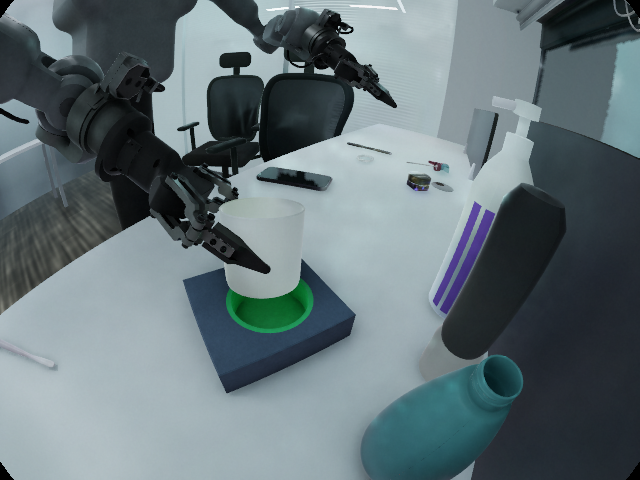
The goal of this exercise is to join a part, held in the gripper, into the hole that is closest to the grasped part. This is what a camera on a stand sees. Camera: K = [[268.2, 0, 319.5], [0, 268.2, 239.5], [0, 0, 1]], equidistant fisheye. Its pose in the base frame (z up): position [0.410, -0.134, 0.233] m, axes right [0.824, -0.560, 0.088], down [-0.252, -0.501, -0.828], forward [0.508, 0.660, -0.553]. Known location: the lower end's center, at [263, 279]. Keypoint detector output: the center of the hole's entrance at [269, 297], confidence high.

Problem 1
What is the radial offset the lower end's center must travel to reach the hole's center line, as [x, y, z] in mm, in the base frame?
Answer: [-1.8, -18.1, 0.0]
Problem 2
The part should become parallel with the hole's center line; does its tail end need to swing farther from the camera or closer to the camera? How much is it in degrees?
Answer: Closer, 12.6°
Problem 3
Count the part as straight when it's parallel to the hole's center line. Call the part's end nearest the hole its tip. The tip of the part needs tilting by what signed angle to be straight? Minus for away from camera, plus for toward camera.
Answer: -12.6°
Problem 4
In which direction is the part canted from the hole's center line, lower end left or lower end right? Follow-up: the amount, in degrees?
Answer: Left, 1.3°
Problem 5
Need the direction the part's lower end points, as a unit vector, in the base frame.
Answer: [-0.11, -0.19, -0.98]
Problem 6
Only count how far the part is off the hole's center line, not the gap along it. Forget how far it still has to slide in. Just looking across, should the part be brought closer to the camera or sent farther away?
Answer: closer
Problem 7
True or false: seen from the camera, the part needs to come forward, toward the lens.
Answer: True
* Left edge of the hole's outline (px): [230, 299]
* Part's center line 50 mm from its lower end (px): [262, 233]
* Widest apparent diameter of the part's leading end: 72 px
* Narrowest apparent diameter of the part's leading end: 36 px
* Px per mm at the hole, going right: 1.0
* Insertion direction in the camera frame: [-0.09, 0.83, 0.55]
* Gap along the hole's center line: 9.7 mm
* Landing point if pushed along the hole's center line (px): [263, 286]
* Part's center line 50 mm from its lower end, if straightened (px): [261, 239]
